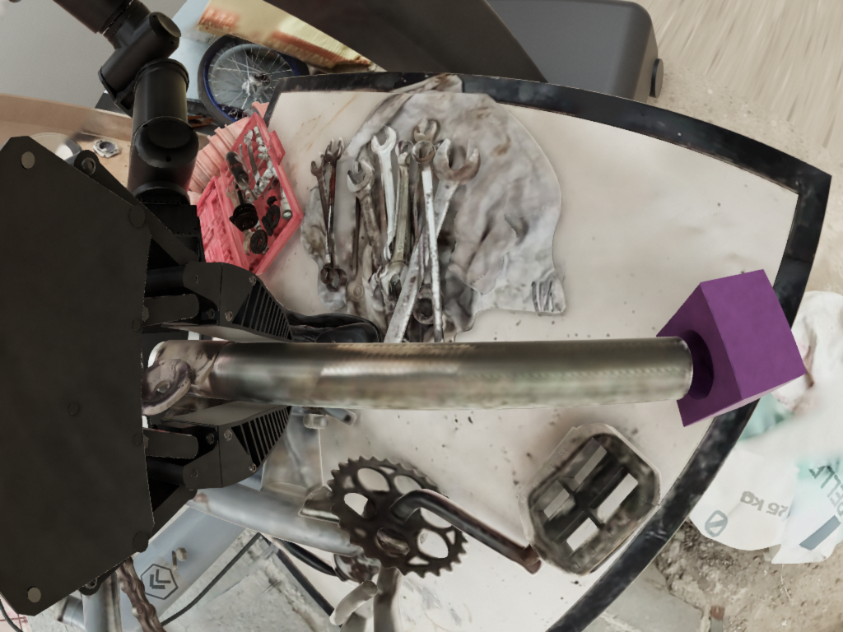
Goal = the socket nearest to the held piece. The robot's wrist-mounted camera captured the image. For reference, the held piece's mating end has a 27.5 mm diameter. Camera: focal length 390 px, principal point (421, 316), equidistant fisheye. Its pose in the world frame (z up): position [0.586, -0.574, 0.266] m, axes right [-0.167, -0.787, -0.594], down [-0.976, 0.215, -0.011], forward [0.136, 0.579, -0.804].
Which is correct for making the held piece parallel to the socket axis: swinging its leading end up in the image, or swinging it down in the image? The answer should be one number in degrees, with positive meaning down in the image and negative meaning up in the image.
-9

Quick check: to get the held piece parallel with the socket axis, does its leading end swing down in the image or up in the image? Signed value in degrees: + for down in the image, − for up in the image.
-9

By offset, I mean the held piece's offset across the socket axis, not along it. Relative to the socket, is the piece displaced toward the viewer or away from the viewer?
Away from the viewer

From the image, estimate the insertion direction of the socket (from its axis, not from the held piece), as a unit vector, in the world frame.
[0.00, -0.87, -0.50]

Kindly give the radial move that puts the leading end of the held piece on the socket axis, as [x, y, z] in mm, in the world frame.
[-0.5, -0.8, 1.4]

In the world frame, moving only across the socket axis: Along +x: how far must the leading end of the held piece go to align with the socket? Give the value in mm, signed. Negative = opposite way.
-0.5

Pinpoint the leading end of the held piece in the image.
(677, 368)

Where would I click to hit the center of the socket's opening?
(693, 365)

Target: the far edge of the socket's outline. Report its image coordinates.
(677, 369)

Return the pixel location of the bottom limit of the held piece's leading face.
(679, 399)

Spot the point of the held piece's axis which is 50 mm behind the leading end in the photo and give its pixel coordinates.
(572, 373)

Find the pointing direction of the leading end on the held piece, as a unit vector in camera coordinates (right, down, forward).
[0.99, -0.02, -0.12]

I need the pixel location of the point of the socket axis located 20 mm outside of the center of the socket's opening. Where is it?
(656, 375)

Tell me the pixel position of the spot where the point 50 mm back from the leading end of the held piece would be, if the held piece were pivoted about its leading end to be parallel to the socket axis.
(574, 393)

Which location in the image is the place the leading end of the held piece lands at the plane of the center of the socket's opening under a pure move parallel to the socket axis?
(691, 364)
